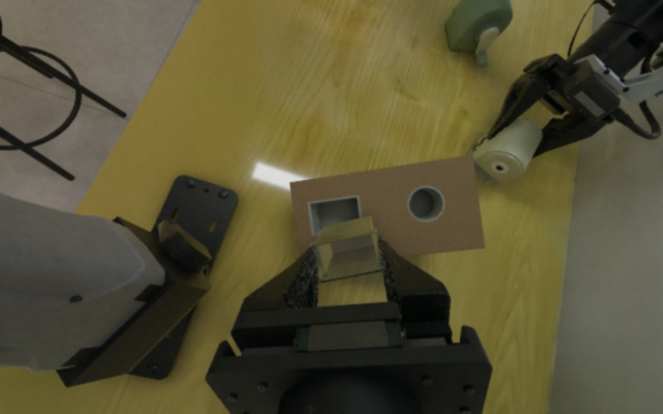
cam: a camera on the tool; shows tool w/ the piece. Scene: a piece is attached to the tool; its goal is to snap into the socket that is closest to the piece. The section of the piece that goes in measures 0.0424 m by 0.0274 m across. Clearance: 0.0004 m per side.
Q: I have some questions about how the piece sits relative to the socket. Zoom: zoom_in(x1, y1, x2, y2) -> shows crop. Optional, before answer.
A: zoom_in(290, 140, 440, 290)
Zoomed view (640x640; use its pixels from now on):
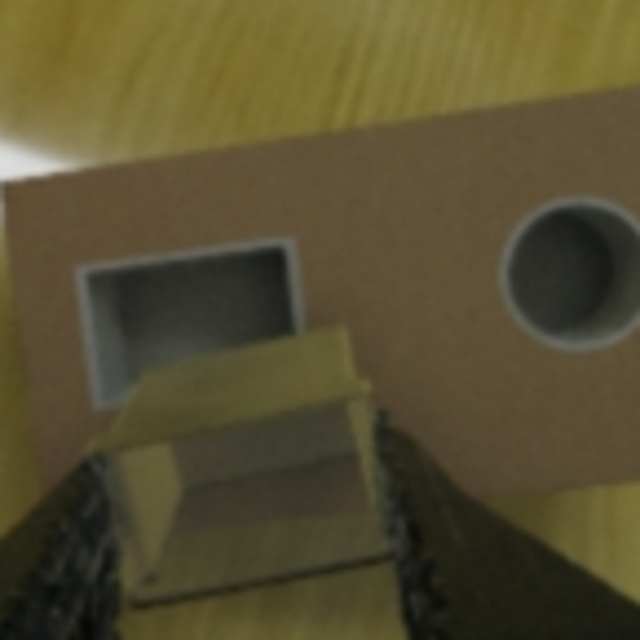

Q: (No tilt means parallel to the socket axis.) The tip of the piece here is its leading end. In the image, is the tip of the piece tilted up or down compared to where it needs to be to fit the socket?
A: up

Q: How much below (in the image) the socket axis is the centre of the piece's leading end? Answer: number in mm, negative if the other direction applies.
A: 17.0

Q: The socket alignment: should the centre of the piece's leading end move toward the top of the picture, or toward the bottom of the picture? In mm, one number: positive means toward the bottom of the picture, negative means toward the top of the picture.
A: -17.0

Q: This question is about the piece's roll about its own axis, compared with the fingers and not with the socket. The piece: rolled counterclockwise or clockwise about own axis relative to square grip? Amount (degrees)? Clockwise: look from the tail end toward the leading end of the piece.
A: 7 degrees counterclockwise

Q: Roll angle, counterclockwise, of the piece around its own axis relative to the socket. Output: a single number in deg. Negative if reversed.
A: 6

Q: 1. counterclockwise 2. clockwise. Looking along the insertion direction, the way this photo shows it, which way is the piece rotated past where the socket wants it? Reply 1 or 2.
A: 1

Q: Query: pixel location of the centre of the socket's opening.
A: (192,324)

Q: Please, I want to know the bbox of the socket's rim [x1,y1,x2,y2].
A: [84, 244, 302, 402]

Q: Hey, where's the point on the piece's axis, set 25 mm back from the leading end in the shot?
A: (255,445)

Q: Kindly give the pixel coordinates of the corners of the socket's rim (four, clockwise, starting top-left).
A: (84,272), (284,244), (302,377), (102,402)

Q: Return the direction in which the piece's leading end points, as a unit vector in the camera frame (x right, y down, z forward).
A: [0.12, -0.17, 0.98]

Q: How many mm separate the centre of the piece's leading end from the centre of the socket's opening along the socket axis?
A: Can't tell exactly when looking along the axis: roughly 0 to 19 mm. A side view would help.

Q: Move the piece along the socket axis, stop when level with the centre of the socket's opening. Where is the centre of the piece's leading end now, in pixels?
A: (262,405)
